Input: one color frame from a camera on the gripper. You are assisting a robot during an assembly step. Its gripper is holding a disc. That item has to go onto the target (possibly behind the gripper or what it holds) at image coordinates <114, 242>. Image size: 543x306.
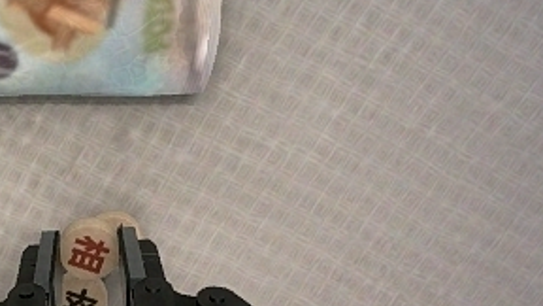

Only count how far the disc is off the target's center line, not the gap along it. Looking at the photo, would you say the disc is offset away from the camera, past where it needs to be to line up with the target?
No
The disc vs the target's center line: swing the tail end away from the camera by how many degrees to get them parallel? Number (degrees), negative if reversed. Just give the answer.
-3
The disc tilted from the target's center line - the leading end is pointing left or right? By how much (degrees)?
1° right
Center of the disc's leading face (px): (89, 242)
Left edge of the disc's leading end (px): (60, 246)
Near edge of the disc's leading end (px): (85, 215)
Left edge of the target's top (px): (87, 246)
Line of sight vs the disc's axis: 22°
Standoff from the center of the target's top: 10 mm
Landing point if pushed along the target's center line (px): (88, 234)
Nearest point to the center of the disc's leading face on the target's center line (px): (116, 251)
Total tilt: 3°
